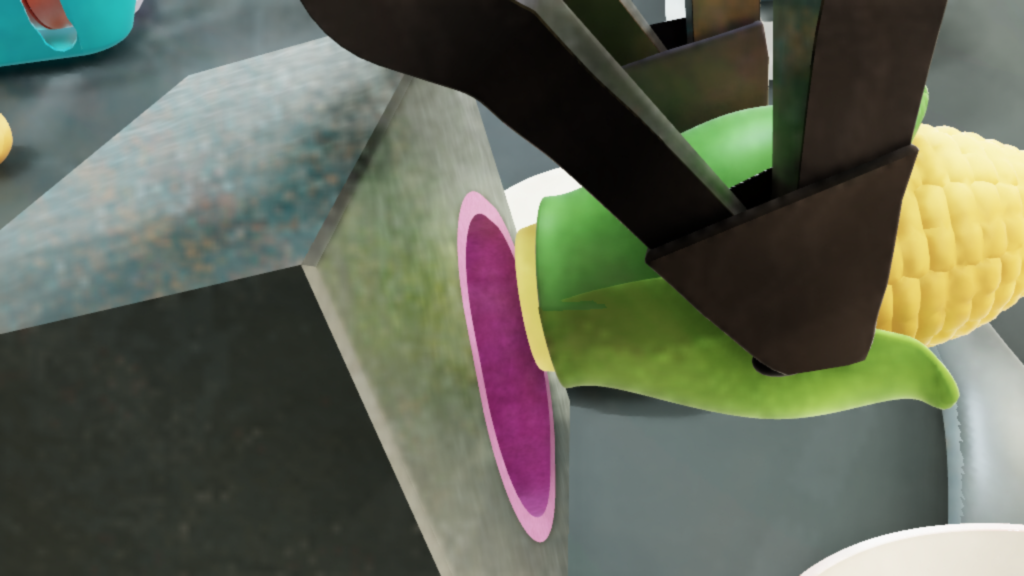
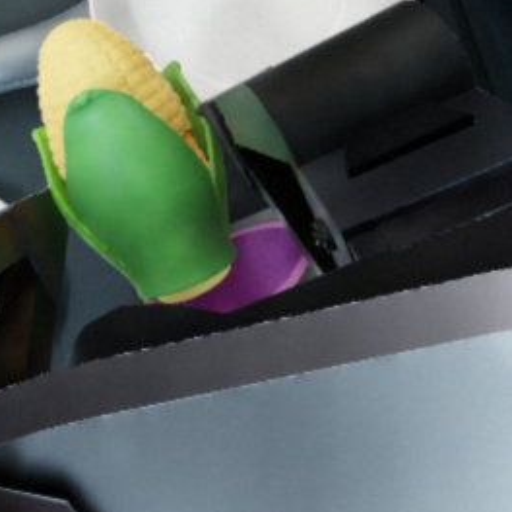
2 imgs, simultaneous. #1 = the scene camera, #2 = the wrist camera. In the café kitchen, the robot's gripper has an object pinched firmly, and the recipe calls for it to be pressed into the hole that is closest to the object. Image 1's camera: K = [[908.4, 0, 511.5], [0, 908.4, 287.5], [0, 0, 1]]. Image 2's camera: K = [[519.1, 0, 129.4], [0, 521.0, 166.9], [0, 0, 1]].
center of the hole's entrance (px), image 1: (514, 360)
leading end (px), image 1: (528, 300)
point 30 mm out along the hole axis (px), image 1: (715, 320)
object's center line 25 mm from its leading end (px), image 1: (690, 274)
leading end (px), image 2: (194, 281)
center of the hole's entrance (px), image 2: (227, 270)
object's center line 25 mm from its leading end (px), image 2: (154, 201)
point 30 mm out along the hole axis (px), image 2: (182, 178)
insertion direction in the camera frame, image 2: [0.45, 0.88, 0.18]
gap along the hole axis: 3 mm
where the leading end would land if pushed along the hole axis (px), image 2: (198, 290)
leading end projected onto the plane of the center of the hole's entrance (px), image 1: (510, 304)

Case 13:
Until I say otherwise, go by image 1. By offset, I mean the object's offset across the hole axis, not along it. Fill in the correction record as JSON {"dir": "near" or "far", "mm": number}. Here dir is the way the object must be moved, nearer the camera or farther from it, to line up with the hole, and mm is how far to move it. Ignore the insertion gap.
{"dir": "near", "mm": 6}

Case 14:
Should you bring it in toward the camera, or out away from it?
In toward the camera

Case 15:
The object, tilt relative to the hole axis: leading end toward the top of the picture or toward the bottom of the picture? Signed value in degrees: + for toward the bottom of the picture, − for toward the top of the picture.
-3

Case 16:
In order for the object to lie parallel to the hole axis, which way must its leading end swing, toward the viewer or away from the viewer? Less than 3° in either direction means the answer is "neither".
neither

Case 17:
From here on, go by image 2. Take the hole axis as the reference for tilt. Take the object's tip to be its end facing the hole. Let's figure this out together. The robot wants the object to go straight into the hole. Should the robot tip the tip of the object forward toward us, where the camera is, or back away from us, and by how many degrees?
Back away from us, 4 degrees.

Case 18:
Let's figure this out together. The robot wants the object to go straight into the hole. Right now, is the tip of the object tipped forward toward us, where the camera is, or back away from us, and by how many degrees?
Forward toward us, 4 degrees.
